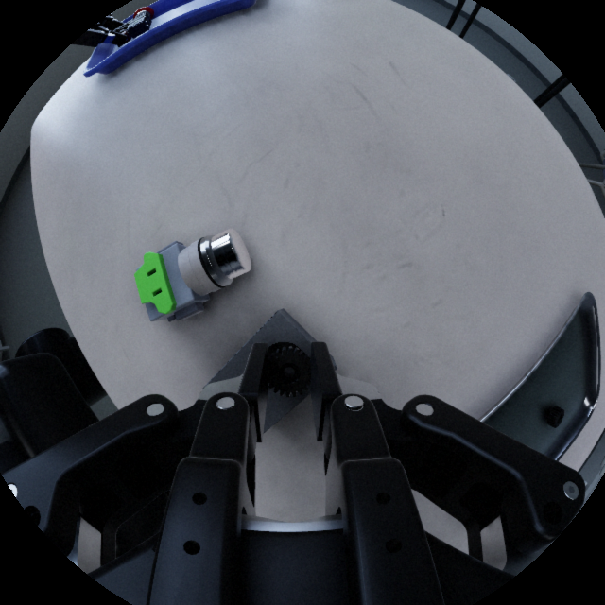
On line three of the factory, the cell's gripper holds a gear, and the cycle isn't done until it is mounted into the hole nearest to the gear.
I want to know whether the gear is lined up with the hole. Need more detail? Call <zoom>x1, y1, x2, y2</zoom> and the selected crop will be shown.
<zoom>250, 320, 360, 430</zoom>
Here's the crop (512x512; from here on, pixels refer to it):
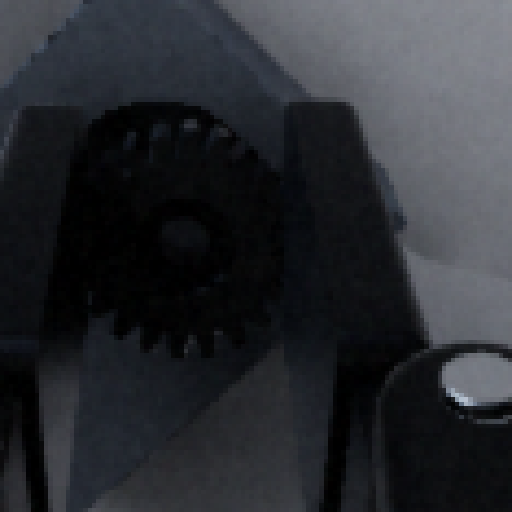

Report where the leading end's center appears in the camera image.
(184, 225)

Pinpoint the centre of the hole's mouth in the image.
(160, 207)

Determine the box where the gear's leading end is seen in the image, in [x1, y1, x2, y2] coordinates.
[78, 120, 290, 327]

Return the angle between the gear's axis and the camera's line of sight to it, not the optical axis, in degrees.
10

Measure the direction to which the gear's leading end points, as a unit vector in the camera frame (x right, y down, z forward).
[-0.05, 0.11, 0.99]

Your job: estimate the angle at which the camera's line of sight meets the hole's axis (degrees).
17

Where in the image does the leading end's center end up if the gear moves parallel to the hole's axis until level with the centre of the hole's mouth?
(188, 211)

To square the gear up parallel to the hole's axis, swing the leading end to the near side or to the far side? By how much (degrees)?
8° to the near side

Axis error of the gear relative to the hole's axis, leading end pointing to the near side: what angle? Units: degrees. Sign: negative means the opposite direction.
-8
